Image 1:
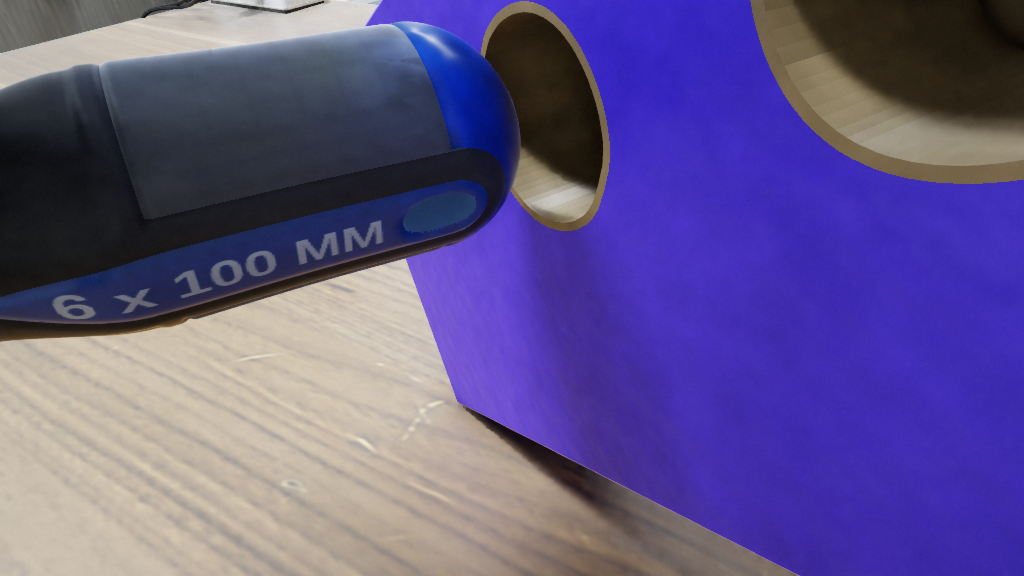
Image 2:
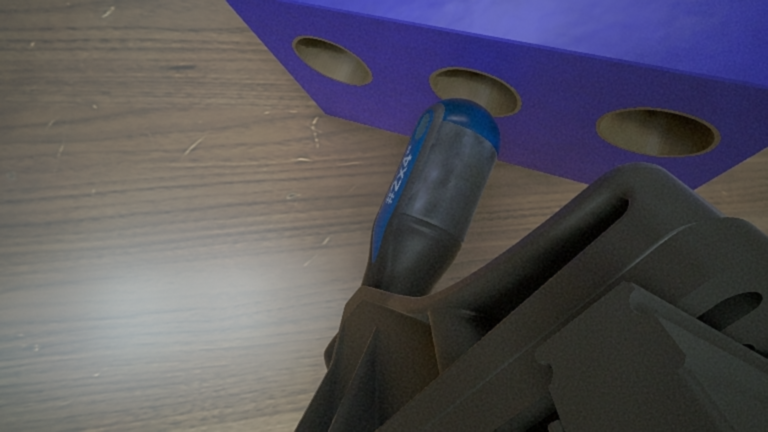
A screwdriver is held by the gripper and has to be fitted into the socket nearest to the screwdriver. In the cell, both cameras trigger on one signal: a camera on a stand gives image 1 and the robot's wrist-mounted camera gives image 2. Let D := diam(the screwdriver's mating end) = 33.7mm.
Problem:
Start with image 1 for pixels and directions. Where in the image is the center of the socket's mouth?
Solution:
(536, 124)
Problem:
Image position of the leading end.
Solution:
(501, 122)
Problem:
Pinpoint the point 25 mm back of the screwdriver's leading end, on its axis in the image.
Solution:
(352, 154)
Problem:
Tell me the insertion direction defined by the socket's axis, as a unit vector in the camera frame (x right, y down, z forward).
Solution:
[0.84, -0.36, 0.41]
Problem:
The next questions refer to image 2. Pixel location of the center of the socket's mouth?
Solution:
(474, 94)
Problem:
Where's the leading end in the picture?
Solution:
(470, 107)
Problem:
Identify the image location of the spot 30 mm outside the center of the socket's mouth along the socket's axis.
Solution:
(449, 162)
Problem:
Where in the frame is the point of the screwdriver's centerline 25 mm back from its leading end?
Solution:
(447, 163)
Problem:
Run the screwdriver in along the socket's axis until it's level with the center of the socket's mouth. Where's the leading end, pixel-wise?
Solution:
(475, 92)
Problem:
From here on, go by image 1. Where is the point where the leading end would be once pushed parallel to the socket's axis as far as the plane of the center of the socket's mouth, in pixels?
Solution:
(534, 112)
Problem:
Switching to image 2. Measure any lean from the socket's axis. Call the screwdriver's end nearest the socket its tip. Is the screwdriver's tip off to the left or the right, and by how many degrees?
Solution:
The right, 2°
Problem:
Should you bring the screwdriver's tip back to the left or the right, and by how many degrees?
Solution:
The left, 2°
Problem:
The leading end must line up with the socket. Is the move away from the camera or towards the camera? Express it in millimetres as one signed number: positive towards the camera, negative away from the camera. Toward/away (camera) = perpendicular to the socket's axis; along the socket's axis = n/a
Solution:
-2
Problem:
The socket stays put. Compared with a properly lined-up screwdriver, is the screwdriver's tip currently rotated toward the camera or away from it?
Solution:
The tip is rotated 3° away from the camera.
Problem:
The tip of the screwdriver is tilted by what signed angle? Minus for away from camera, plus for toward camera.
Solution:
-3°
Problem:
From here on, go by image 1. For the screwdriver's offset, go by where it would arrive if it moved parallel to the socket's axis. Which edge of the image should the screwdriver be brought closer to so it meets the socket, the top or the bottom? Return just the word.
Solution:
bottom
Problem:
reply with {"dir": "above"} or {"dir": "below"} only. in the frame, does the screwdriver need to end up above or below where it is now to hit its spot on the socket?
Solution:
{"dir": "below"}
